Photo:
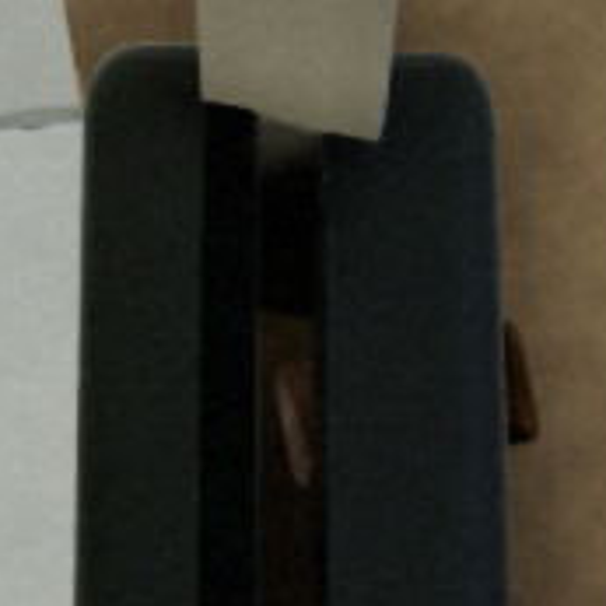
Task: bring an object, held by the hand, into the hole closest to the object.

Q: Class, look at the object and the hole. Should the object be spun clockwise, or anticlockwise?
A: anticlockwise
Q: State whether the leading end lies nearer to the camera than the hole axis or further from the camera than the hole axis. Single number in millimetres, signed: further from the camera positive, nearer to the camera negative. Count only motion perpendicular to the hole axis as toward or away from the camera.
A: 4.2
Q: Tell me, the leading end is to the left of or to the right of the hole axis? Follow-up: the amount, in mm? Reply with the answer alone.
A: left, 3.8 mm
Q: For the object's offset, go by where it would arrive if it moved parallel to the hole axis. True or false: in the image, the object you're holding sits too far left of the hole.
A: True
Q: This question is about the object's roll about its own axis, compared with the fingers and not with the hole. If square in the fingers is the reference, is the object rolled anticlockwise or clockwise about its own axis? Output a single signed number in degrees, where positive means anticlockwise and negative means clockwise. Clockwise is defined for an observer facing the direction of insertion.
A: -12
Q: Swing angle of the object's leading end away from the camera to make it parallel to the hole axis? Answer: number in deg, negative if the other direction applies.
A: -2
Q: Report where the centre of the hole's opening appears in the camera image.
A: [405, 403]
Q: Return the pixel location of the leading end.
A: [288, 302]
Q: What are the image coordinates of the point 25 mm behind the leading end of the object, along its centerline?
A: [295, 60]
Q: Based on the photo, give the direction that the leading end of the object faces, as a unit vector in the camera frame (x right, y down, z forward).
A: [0.03, 0.32, 0.95]
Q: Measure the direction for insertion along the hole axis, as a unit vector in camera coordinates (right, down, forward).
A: [0.15, 0.32, 0.94]
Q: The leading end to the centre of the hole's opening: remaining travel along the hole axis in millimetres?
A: 4.8 mm
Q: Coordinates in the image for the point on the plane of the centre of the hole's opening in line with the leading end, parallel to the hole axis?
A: [299, 338]
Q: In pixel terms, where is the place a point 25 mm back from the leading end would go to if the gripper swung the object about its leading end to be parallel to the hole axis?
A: [213, 59]
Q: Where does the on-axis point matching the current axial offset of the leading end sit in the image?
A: [398, 368]
